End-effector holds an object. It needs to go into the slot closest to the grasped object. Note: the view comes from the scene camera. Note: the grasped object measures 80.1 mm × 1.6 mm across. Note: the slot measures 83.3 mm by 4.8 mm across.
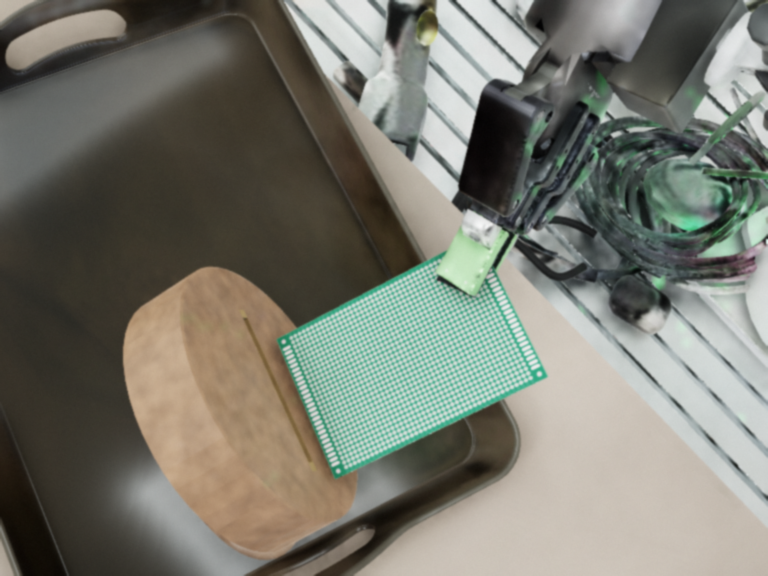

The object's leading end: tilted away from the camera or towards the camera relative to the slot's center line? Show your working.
If it were straight, the object would be seen about 67° from end-on
It's seen about 72° from end-on
Its tail end leans 72 - 67 = 5° away from the camera, so its leading end points towards the camera
=> Towards
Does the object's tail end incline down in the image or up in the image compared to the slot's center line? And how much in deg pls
Down, 3°
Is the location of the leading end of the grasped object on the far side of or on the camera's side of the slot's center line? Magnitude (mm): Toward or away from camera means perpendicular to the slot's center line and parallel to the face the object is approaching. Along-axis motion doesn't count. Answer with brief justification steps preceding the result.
Leading end at [305, 407], slot at [277, 388]
Gap along the axis ≈ 3.8 mm
Pushed straight in, it lands at [299, 411]
Its miss has a component of 8.2 px away from the camera
Scale that way ≈ 0.79 px/mm
Offset = 8.2 / 0.79 = 10.4 mm
=> Far side, 10.4 mm
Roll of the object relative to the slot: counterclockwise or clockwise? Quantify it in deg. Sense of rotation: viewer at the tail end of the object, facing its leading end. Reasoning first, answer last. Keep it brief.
Across its leading end, its midline runs from [276, 339] to [335, 479]
Matched to the slot, that would run from [276, 339] to [335, 479]
So it's rolled about 0°
=> 0°
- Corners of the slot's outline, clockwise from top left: [242, 317], [247, 318], [312, 461], [308, 462]
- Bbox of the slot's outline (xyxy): [242, 317, 312, 462]
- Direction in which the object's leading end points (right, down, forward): [-0.87, 0.45, 0.18]
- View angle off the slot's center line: 66°
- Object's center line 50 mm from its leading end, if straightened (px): [384, 362]
